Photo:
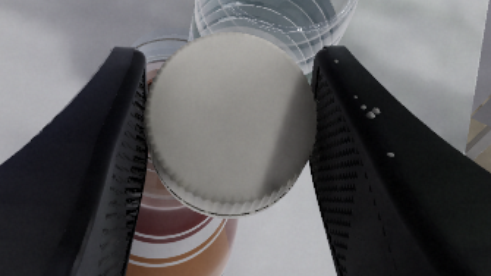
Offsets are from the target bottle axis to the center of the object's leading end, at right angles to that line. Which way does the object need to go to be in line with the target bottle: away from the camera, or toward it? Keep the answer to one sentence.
It needs to go away from the camera.
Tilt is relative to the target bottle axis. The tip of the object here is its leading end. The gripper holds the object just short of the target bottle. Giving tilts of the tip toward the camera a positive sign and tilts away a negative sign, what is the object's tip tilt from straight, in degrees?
-11.5°
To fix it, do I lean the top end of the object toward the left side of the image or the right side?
Right side
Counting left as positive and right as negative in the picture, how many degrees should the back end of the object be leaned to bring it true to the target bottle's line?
-4.5°
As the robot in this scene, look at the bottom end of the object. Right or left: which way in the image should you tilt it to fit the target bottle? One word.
left
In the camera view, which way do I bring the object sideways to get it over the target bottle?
To the left
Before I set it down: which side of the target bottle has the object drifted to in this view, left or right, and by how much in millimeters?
Right, 13.4 millimeters
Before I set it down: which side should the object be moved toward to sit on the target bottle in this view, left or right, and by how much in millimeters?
Left, 13.4 millimeters
